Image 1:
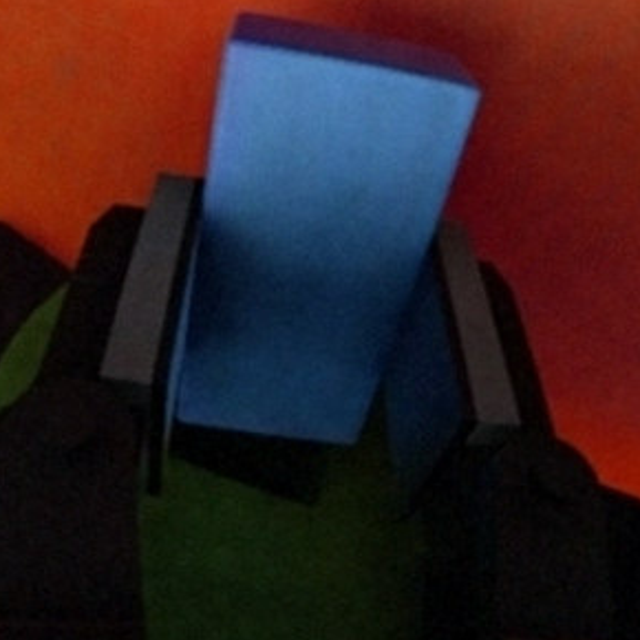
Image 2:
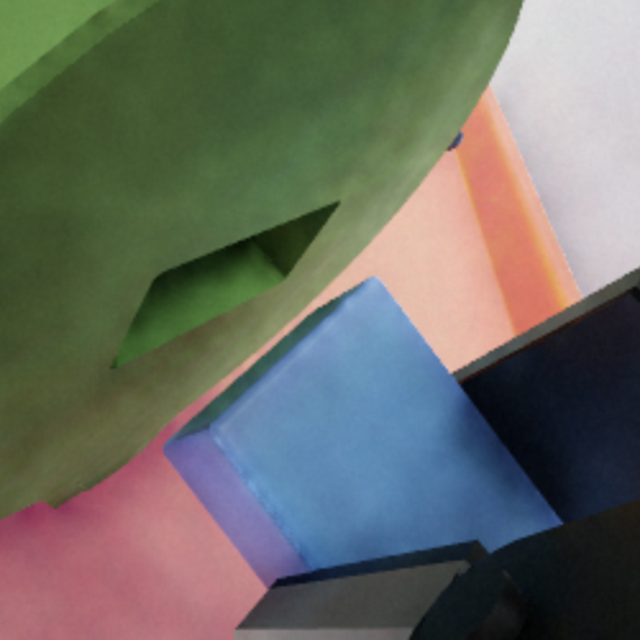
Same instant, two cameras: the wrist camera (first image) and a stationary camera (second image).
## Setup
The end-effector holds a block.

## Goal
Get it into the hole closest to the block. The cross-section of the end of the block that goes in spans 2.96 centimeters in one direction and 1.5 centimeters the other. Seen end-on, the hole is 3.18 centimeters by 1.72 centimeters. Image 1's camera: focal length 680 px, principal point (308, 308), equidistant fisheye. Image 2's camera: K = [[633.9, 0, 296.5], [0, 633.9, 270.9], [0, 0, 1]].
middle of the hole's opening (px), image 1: (244, 436)
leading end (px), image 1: (267, 404)
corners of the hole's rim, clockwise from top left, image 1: (177, 367), (337, 427), (315, 509), (142, 445)
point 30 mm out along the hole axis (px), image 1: (285, 344)
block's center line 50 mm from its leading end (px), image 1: (332, 124)
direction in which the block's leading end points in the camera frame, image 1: [-0.20, 0.78, 0.59]
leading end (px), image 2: (270, 355)
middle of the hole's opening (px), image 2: (234, 279)
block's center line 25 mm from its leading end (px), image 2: (401, 527)
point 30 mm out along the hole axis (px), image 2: (412, 481)
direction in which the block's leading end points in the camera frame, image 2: [-0.60, -0.80, -0.02]
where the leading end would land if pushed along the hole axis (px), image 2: (218, 294)
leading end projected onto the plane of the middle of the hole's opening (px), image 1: (255, 429)
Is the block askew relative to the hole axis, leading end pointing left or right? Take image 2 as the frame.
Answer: right
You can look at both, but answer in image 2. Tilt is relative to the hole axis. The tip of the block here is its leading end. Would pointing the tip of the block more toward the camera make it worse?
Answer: Yes
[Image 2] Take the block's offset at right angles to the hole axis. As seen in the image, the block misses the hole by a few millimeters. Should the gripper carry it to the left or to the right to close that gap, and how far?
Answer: To the right, 3 mm
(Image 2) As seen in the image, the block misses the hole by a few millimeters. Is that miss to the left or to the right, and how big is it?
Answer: To the left, 3 mm
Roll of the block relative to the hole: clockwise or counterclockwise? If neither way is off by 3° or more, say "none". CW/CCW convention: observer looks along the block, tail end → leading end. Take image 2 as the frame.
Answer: counterclockwise
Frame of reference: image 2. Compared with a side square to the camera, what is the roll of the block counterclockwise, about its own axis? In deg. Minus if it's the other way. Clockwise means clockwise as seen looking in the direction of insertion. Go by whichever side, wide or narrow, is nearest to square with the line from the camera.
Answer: -32
